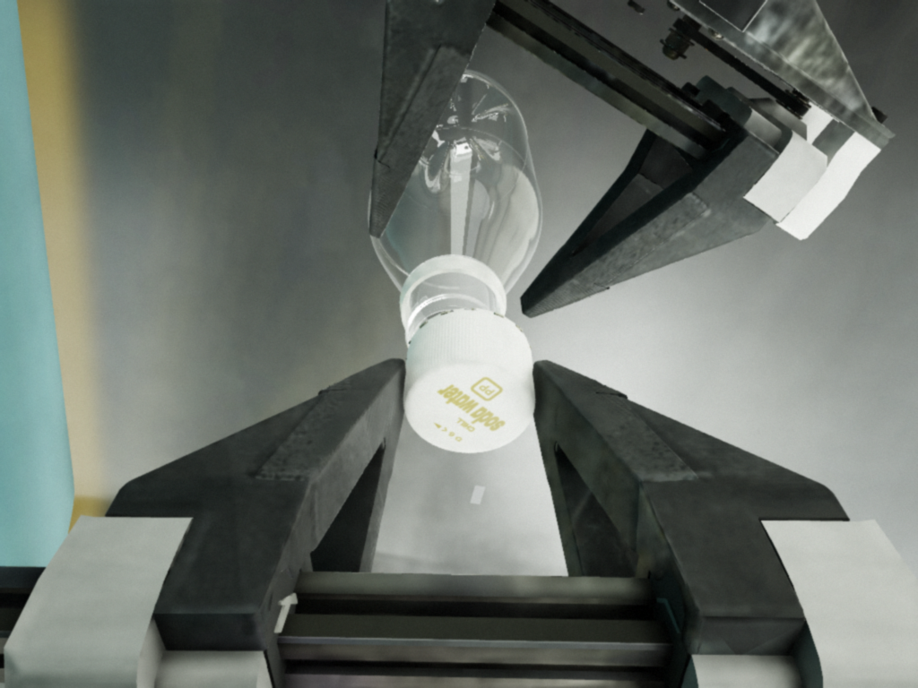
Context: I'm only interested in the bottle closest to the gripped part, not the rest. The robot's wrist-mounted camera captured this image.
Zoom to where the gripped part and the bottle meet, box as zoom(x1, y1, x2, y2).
zoom(360, 170, 610, 420)
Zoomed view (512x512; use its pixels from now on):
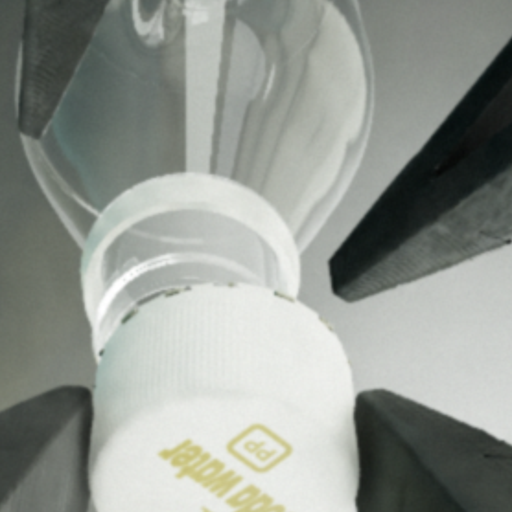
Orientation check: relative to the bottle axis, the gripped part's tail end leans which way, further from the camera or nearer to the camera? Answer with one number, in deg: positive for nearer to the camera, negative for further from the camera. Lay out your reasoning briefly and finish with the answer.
Leading end at (223, 384)
10 mm back along its center line: (223, 440)
If it were straight, that would be at (224, 434)
The difference has a component of 6.0 px further from the camera
At about 7.05 px/mm, that's 6.0 / 7.05 = 0.9 mm
Its tail end leans asin(0.9 / 10) = 5° that way, so its leading end points nearer to the camera
Answer: -5
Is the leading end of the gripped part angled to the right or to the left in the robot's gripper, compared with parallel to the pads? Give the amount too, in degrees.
0 degrees
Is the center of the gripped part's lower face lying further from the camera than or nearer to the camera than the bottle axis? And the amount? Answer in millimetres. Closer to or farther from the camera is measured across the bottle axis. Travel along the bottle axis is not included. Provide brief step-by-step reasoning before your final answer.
Leading end at (223, 384), bottle at (188, 356)
Gap along the axis ≈ 19.8 mm
Pushed straight on, it lands at (222, 297)
Its miss has a component of 59.5 px nearer to the camera
Scale that way ≈ 6.37 px/mm
Offset = 59.5 / 6.37 = 9.3 mm
Answer: nearer, 9.3 mm
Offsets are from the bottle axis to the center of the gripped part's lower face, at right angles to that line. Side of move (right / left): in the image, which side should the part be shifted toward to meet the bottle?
Left
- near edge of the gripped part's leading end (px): (225, 279)
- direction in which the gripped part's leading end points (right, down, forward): [0.01, -0.62, 0.78]
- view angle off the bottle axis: 34 degrees
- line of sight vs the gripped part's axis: 40 degrees
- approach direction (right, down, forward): [0.01, -0.56, 0.83]
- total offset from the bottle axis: 10.4 mm
